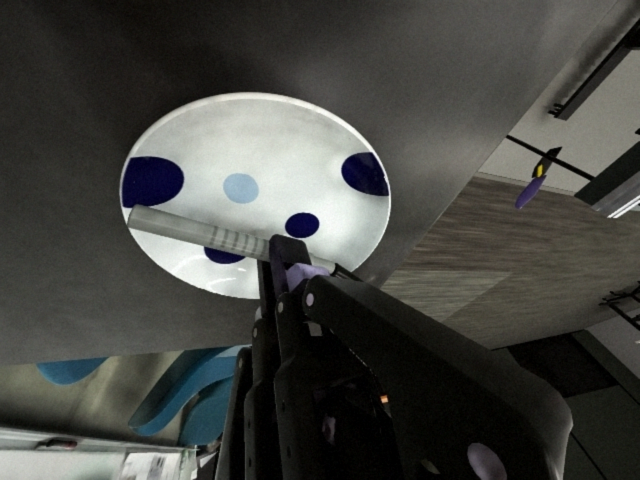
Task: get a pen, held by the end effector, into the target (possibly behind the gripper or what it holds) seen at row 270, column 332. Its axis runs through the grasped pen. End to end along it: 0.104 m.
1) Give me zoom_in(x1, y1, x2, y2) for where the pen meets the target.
zoom_in(300, 230, 400, 330)
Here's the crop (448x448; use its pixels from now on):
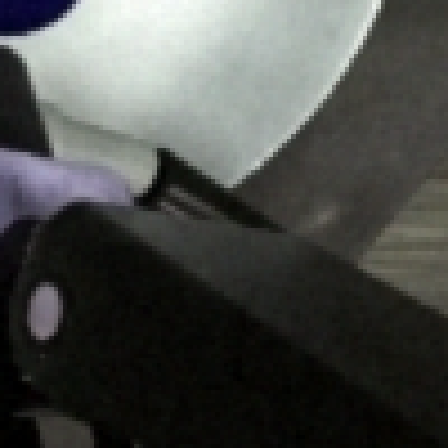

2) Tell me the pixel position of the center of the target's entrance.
(146,180)

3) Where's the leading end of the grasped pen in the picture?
(138,166)

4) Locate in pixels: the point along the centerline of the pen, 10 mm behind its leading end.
(86,153)

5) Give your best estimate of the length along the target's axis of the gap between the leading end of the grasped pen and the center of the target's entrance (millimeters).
6.7 mm

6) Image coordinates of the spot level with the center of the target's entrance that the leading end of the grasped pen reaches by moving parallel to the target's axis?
(168,186)

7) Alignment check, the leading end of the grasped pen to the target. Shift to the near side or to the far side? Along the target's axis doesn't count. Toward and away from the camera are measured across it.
Far side

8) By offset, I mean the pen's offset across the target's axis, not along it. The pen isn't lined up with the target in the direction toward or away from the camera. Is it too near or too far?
Too near

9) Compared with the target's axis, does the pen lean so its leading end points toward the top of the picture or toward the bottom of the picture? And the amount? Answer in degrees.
Up, 15 deg

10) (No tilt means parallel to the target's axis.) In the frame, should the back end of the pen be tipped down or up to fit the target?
up

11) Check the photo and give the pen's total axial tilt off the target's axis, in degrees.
16 deg

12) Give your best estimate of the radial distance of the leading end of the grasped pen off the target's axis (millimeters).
5.9 mm
